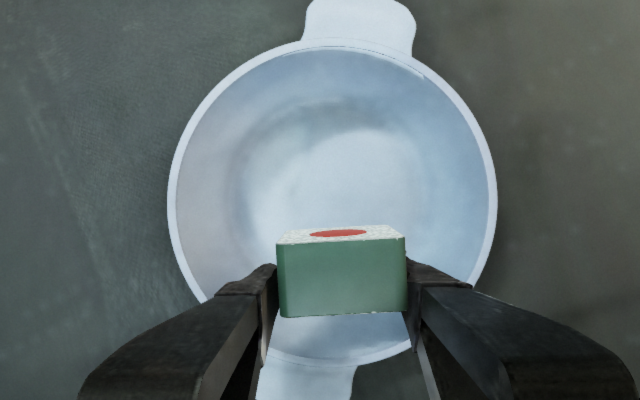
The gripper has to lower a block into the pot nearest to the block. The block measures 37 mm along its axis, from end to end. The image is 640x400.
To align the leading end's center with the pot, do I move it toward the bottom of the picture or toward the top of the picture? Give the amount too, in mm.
18.5 mm up
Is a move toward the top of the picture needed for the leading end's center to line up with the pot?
Yes
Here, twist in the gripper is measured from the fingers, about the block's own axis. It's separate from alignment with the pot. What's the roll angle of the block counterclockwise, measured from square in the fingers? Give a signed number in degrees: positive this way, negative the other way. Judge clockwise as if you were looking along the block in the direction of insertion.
2
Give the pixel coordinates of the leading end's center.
(338, 255)
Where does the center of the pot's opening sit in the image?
(331, 205)
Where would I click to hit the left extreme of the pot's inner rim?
(174, 205)
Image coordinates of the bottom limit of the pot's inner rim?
(331, 359)
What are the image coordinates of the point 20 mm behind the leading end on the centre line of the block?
(340, 266)
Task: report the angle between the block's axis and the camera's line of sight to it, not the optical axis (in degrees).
10
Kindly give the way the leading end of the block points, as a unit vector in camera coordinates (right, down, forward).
[0.01, -0.04, 1.00]
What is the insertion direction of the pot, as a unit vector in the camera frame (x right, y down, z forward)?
[0.01, -0.05, 1.00]
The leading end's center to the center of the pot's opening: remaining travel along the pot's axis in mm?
Hard to tell when looking along the axis: roughly 0 to 7 mm. A side view would help.
